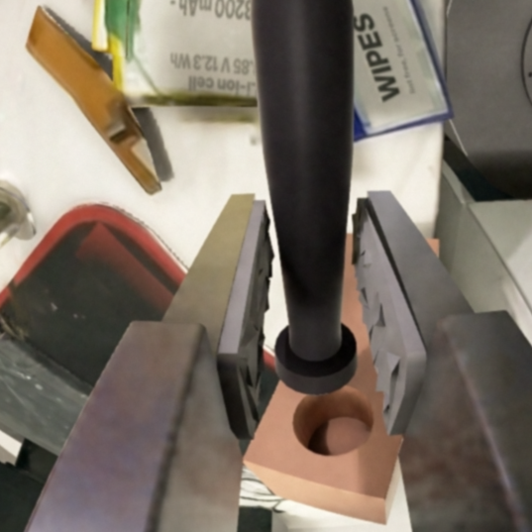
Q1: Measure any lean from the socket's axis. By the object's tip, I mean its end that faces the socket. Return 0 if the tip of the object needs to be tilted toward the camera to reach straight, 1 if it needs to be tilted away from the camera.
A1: 1
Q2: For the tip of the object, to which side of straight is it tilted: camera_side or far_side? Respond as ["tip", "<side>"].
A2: ["tip", "camera_side"]
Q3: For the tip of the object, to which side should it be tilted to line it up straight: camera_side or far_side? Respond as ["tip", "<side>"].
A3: ["tip", "far_side"]
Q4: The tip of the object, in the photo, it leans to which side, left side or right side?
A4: left
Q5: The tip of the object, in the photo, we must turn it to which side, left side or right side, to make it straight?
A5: right
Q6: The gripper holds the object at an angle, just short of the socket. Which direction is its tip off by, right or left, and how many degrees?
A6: Left, 9 degrees
